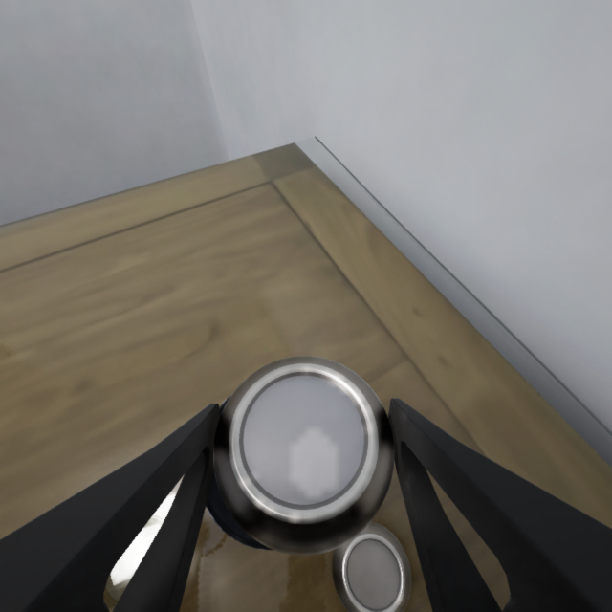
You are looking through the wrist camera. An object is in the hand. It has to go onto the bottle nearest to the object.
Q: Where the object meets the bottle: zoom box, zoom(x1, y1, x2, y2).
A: zoom(100, 260, 420, 580)
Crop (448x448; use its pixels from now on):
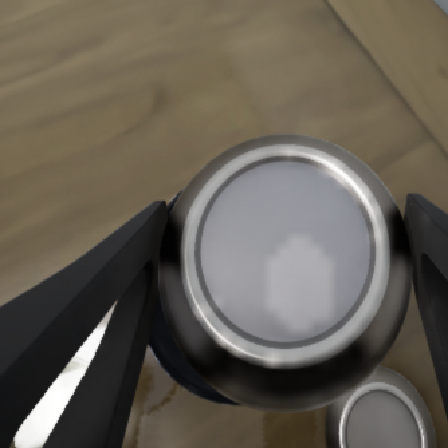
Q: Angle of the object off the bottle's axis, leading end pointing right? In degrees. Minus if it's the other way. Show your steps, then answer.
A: Leading end at (285, 252)
10 mm back along its center line: (285, 242)
If it were straight, that would be at (285, 246)
The difference has a component of 0.2 px right
At about 4.11 px/mm, that's 0.2 / 4.11 = 0.0 mm
Its back end leans asin(0.0 / 10) = 0° that way
Final answer: 0
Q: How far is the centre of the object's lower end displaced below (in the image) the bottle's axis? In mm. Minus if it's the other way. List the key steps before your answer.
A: Leading end at (285, 252), bottle at (245, 266)
Gap along the axis ≈ 7.0 mm
Pushed straight on, it lands at (285, 255)
Its miss has a component of 11.1 px up in the image
Scale that way ≈ 4.0 px/mm
Offset = 11.1 / 4.0 = 2.8 mm
Final answer: -2.8
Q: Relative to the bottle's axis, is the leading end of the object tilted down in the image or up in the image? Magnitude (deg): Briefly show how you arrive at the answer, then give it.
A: Leading end at (285, 252)
10 mm back along its center line: (285, 242)
If it were straight, that would be at (285, 246)
The difference has a component of 4.8 px up in the image
At about 4.46 px/mm, that's 4.8 / 4.46 = 1.1 mm
Its back end leans asin(1.1 / 10) = 6° that way, so its leading end points down in the image
Final answer: 6° down
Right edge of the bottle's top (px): (354, 266)
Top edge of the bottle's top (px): (250, 160)
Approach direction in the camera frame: [0.00, 0.53, 0.85]
